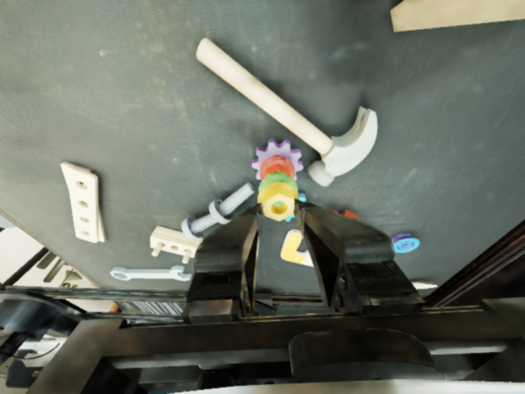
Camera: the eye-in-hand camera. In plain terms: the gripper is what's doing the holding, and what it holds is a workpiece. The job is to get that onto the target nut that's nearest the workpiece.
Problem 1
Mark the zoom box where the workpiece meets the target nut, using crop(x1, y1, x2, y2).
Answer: crop(220, 130, 320, 230)
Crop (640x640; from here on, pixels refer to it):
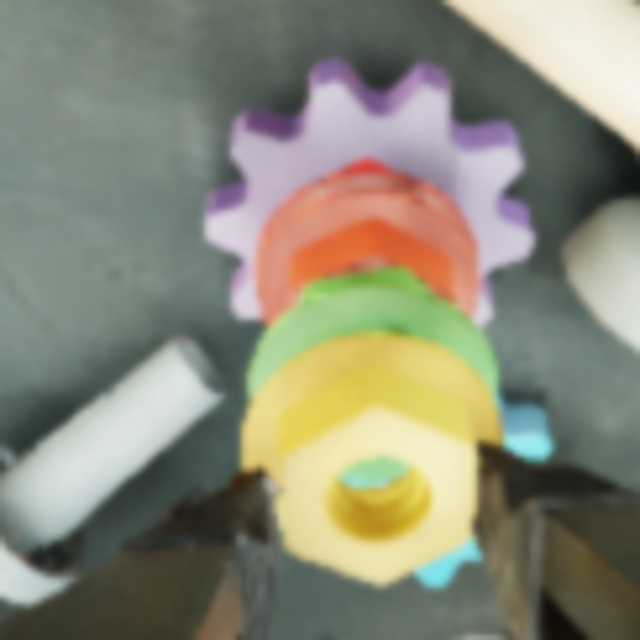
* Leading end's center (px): (371, 445)
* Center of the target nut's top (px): (372, 393)
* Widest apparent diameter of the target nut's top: 250 px
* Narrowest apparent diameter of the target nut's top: 196 px
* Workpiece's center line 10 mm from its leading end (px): (377, 489)
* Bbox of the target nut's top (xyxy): [248, 288, 498, 485]
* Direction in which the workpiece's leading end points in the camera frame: [-0.01, -0.53, 0.85]
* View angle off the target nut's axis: 38 deg
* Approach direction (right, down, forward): [0.05, -0.64, 0.76]
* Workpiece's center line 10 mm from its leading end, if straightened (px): (372, 497)
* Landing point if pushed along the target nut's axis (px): (369, 395)
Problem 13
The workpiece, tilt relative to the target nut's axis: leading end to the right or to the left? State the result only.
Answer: Left
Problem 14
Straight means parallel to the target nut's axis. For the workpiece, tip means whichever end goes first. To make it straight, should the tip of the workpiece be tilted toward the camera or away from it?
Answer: The tip should be tilted 8° toward the camera.
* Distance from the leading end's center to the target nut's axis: 0.5 mm
